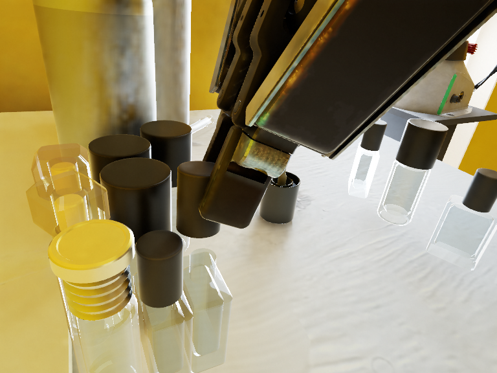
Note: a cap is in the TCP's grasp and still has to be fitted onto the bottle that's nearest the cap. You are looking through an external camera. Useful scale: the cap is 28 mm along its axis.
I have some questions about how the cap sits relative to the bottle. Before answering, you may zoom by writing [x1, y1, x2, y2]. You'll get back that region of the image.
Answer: [150, 110, 320, 280]
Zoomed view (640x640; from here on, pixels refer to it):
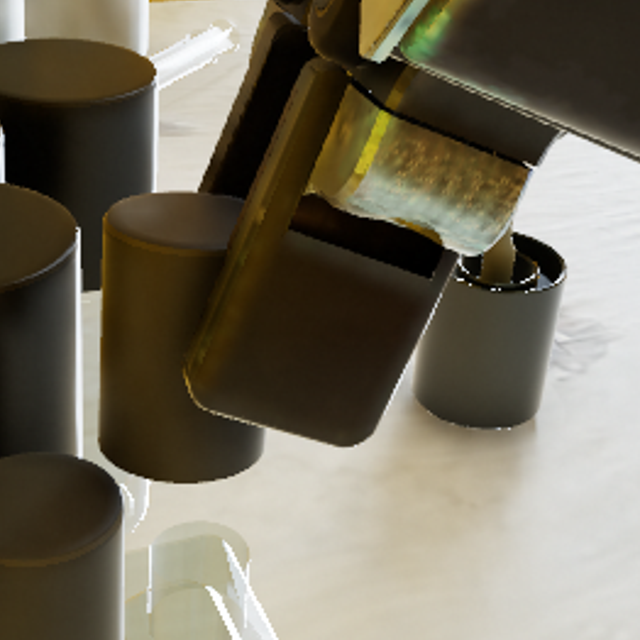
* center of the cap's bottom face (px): (182, 440)
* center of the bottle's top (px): (199, 553)
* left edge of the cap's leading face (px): (98, 437)
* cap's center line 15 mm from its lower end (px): (188, 322)
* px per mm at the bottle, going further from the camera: 5.4
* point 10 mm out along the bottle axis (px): (202, 489)
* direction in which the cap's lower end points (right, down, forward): [-0.10, 0.92, 0.38]
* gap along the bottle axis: 18.5 mm
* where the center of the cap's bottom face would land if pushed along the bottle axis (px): (178, 561)
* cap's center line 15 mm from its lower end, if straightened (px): (186, 329)
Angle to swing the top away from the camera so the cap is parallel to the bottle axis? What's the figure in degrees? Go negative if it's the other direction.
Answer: -7
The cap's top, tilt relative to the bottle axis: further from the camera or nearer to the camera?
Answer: further
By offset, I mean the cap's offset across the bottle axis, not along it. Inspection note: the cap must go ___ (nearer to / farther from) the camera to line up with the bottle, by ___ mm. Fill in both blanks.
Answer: Farther from, 1.6 mm
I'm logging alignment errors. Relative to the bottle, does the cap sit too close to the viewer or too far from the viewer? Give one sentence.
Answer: It sits too close to the viewer.
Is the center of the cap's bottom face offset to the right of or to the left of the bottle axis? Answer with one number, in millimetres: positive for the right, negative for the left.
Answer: -2.6
